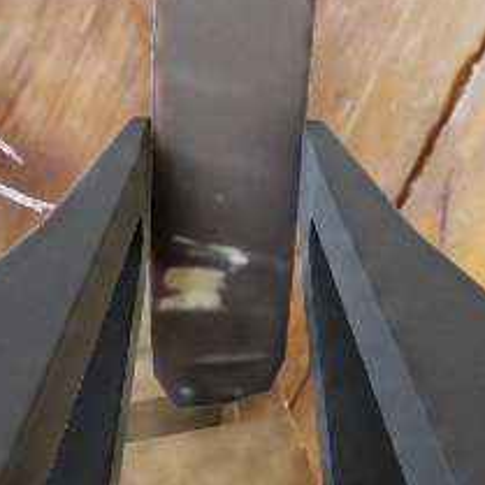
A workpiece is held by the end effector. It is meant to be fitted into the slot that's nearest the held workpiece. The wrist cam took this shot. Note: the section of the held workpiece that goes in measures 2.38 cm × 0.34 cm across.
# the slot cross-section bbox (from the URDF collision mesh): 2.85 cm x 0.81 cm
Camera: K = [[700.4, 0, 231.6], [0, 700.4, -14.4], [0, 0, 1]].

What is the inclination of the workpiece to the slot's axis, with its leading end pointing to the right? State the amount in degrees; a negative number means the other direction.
0

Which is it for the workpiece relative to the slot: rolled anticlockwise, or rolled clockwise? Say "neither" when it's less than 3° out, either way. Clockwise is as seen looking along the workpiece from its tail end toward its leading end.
Clockwise

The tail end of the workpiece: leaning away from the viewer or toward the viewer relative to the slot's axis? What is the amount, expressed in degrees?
0°

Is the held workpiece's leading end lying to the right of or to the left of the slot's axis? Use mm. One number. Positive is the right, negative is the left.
10.0

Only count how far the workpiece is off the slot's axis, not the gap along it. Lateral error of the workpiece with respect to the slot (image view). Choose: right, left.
Right

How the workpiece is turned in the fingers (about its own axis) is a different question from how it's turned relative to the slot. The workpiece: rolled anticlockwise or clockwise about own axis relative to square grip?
Anticlockwise

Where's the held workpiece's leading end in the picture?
(215,401)

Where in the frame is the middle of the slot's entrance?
(156,416)

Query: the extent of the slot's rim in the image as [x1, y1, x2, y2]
[71, 387, 238, 450]

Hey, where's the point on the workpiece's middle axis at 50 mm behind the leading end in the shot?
(226,134)

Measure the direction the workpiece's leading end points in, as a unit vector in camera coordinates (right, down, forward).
[-0.04, 0.97, 0.25]

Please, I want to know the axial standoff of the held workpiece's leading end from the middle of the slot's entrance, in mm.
3.0 mm

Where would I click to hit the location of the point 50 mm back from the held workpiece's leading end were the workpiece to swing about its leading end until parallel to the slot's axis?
(226,134)

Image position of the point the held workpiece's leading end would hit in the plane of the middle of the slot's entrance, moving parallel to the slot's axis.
(214,415)
